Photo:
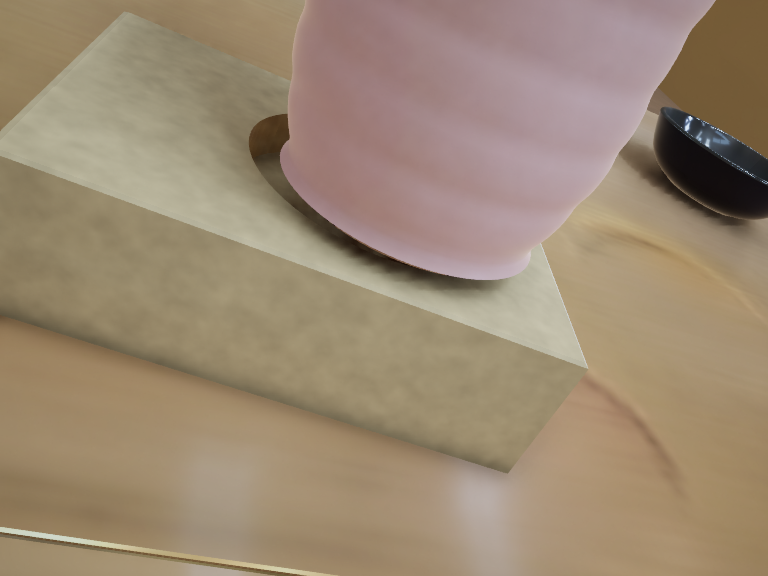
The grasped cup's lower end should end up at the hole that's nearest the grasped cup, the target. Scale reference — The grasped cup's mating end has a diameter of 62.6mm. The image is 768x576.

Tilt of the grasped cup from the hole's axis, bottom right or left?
Right
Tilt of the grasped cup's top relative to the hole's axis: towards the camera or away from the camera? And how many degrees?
Away, 1 deg
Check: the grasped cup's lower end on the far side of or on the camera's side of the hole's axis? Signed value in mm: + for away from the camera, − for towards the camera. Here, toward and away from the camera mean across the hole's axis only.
-9.1
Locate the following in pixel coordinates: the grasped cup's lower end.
(405, 205)
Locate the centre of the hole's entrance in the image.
(379, 186)
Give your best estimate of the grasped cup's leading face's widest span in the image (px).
265 px
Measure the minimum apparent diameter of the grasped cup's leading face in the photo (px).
104 px
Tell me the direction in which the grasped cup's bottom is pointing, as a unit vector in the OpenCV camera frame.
[-0.38, 0.79, 0.48]
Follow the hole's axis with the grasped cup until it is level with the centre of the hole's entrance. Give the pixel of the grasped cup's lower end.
(400, 215)
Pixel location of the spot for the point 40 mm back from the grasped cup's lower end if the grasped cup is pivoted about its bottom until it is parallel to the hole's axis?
(492, 39)
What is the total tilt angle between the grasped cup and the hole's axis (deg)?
3 deg
